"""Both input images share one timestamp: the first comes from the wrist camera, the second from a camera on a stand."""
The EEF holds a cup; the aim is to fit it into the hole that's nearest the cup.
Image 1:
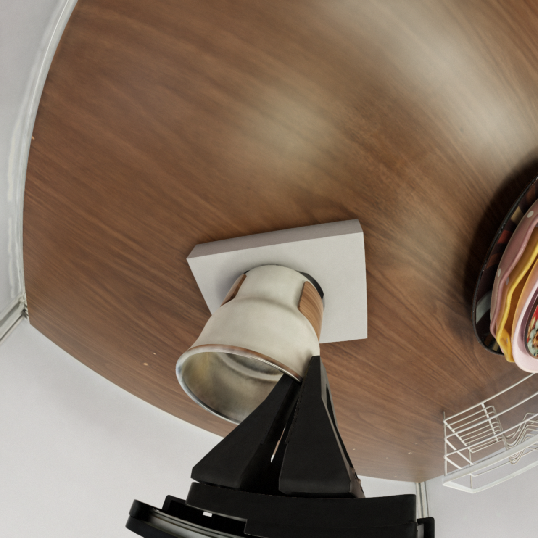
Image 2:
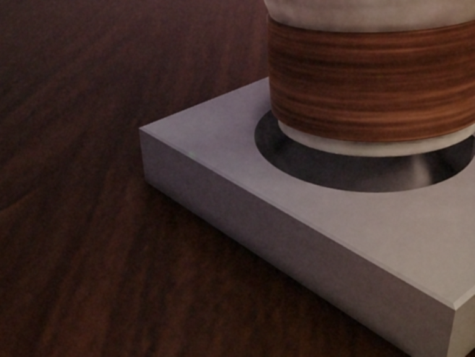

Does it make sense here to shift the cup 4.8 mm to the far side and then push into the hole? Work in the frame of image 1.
No. Tilt the cup's tail end 7 degrees right, pivoting on its leading end. Then make that move, and slide it straight in.

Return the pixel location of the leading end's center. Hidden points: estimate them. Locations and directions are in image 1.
(277, 301)

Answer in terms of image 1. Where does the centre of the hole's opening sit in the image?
(277, 303)

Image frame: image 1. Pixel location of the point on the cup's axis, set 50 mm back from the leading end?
(259, 352)

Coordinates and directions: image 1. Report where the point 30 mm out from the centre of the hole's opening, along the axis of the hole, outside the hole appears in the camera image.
(273, 332)

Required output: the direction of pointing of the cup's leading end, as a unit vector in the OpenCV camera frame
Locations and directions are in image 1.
[0.24, -0.52, 0.82]

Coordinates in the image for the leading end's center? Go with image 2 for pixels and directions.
(375, 120)

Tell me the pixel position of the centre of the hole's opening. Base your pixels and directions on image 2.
(362, 133)

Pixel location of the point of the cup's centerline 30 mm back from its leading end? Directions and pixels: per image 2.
(377, 29)

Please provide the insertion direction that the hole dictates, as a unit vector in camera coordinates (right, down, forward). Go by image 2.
[0.03, 0.85, 0.53]

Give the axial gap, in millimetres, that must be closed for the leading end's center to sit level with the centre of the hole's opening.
3.8 mm

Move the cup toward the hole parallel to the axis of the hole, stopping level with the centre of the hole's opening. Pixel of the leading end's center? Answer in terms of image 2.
(374, 130)

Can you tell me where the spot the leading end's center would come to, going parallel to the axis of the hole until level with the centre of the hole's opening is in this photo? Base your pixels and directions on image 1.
(278, 298)

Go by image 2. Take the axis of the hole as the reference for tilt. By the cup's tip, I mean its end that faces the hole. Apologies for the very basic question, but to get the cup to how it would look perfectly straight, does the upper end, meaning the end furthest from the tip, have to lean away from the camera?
No

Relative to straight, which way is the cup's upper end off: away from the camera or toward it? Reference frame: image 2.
Its upper end is off away from the camera.
